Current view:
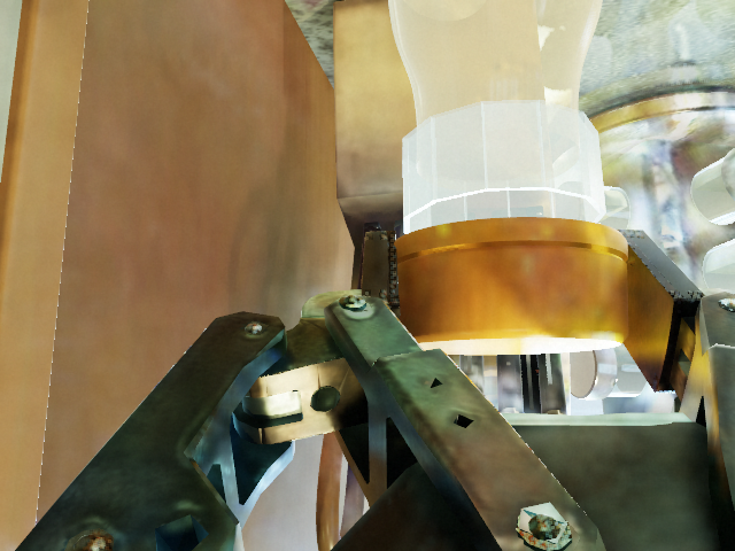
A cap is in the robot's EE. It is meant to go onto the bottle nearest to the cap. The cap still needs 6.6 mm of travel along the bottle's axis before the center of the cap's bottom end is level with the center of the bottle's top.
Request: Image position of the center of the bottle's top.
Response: [500, 224]

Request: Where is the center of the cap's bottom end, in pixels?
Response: [503, 246]

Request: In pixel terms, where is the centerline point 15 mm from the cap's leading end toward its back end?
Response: [505, 310]

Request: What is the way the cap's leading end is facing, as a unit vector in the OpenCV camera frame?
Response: [0.01, -0.98, 0.19]

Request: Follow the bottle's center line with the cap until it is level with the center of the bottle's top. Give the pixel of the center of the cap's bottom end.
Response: [502, 220]

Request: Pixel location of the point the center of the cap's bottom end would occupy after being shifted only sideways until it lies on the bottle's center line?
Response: [502, 250]

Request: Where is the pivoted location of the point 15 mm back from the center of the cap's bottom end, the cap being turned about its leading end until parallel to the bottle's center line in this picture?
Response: [507, 309]

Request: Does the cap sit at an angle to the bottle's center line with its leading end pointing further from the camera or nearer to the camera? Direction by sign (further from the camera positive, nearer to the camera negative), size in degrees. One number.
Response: -3

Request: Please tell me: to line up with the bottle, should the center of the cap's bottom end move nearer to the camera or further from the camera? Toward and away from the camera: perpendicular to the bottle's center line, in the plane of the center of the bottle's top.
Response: further

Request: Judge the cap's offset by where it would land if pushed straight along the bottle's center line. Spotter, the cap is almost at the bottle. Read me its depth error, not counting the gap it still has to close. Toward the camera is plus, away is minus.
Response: +3.3 mm

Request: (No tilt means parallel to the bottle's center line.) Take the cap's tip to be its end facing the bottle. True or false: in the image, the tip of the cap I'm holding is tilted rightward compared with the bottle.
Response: True

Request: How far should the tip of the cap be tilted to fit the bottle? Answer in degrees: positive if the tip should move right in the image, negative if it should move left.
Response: -2°
